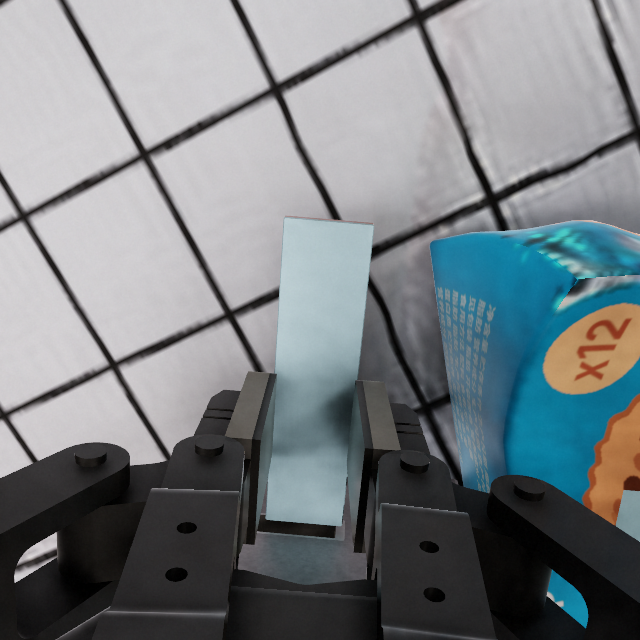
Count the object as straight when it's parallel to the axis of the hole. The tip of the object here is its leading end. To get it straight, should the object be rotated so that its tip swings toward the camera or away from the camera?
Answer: Toward the camera

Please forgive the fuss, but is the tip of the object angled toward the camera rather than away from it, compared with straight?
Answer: No

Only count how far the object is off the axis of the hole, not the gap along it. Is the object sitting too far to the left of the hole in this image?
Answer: No

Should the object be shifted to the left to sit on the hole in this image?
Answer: Yes
